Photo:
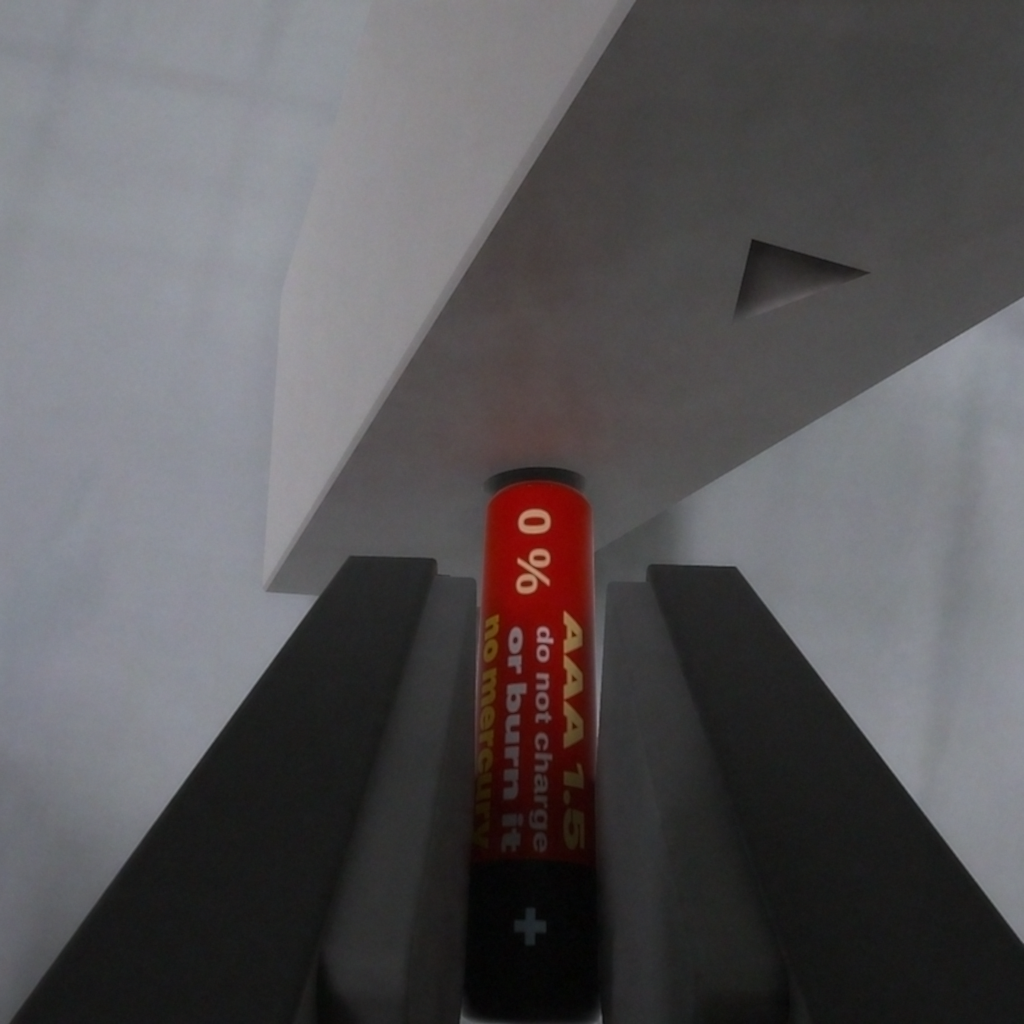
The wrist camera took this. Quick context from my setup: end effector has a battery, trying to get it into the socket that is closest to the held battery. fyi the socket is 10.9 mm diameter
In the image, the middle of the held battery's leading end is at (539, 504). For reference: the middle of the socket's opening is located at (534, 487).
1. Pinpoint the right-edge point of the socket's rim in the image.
(588, 484)
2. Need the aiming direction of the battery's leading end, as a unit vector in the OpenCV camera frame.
[0.03, -0.85, 0.53]
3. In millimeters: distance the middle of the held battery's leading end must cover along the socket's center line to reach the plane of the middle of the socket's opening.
2.9 mm
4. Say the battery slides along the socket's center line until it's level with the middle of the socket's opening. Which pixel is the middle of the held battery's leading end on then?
(538, 476)
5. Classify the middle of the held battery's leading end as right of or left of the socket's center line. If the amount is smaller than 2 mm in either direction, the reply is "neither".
neither
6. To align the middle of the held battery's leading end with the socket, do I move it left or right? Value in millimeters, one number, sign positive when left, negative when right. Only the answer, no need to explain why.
0.4
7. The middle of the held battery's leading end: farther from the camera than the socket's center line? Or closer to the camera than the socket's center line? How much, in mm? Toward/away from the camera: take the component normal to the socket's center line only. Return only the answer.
2.9 mm closer
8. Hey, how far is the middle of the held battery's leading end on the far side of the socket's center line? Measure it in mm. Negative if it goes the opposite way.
-2.9
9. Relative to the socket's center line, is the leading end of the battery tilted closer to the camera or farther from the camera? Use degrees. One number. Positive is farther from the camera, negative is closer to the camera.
12
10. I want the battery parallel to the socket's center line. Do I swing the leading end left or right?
Left
